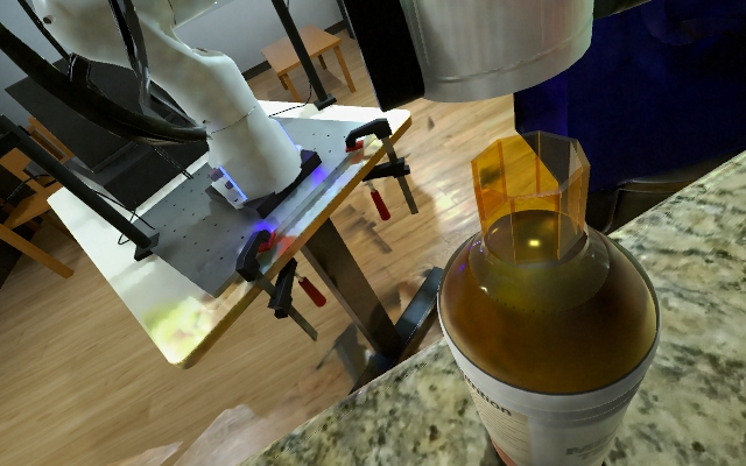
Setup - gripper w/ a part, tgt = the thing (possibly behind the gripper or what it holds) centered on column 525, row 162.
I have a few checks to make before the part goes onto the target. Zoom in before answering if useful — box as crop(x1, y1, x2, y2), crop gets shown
crop(370, 0, 690, 320)
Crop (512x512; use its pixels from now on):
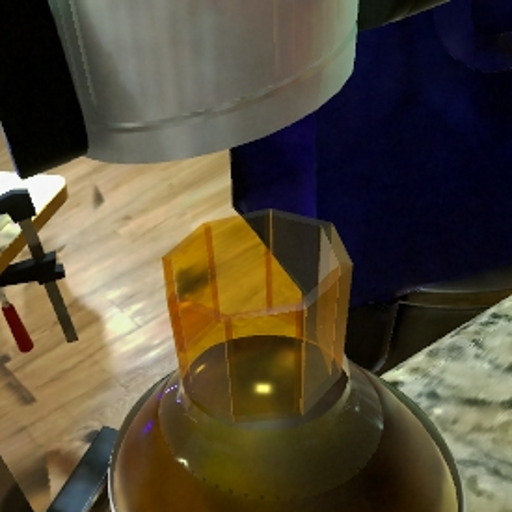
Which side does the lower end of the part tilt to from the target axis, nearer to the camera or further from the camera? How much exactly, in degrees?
Nearer, 1°
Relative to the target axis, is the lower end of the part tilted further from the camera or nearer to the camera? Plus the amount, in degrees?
Nearer, 1°
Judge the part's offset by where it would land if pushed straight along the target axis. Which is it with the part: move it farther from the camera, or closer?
Move it farther from the camera, 2.8 mm.
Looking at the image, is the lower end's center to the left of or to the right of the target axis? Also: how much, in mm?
Left, 4.7 mm
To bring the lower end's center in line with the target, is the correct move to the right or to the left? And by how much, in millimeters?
Right, 4.7 mm
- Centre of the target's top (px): [248, 260]
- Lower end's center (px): [193, 90]
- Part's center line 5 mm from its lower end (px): [188, 41]
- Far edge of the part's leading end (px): [192, 40]
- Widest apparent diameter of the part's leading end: 303 px
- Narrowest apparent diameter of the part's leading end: 113 px
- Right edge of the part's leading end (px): [354, 48]
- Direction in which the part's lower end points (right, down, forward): [0.33, 0.67, 0.66]
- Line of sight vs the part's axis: 68°
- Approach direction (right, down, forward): [0.33, 0.66, 0.67]
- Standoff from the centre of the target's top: 26.6 mm
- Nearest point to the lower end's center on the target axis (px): [238, 67]
